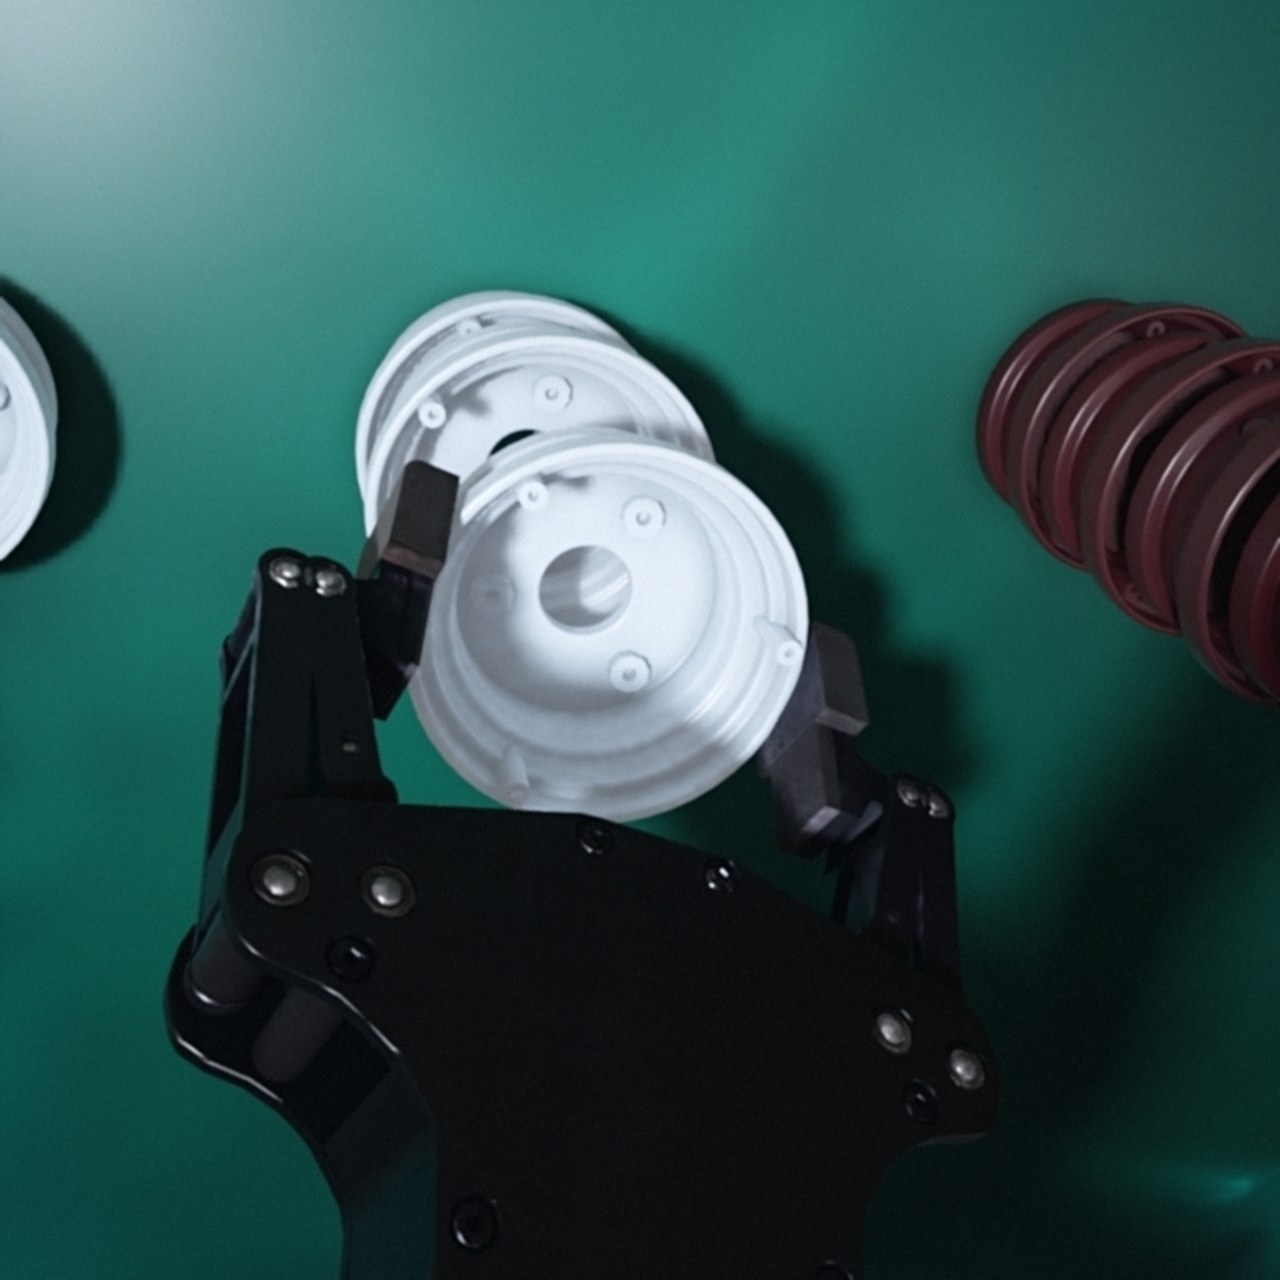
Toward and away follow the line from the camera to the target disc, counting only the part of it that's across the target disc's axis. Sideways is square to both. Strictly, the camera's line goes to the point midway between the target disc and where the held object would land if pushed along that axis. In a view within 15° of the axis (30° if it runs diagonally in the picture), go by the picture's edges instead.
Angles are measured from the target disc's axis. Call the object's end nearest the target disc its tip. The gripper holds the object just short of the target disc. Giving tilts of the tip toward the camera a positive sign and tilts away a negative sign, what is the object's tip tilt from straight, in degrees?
-5°

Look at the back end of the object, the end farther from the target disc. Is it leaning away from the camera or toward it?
Toward it

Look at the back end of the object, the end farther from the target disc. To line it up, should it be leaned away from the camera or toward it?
Away

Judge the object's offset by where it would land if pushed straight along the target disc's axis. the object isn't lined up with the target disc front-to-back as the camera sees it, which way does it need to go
forward, toward the camera

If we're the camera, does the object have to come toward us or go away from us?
toward us
